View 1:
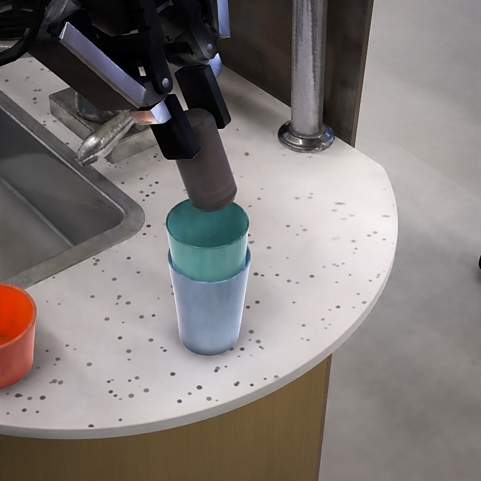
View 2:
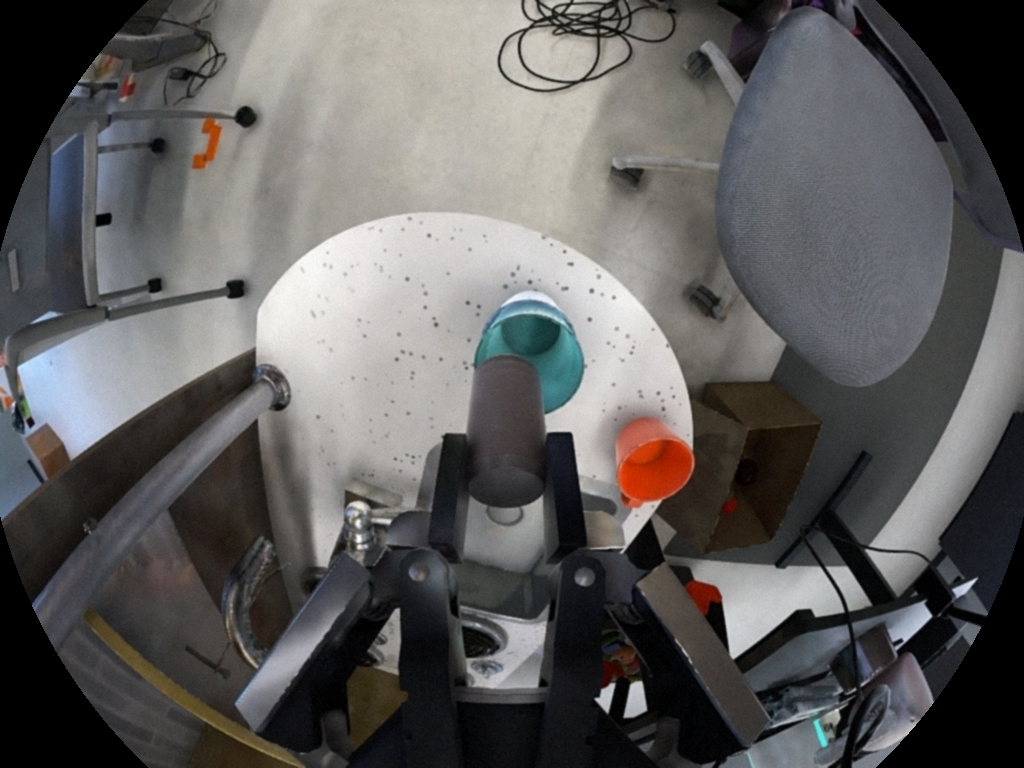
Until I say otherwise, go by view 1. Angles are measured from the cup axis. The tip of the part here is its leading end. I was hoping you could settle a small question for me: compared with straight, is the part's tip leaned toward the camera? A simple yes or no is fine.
Yes
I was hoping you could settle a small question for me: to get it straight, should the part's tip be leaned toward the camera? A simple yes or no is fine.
No
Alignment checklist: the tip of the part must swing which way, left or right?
left
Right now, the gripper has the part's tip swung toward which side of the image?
Right
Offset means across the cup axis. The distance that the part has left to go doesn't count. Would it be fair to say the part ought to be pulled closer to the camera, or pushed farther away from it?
pulled
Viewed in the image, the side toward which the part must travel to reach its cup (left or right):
Left
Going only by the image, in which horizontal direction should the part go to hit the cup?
Leftward
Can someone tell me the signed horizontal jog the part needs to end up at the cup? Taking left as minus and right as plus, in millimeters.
-5 mm
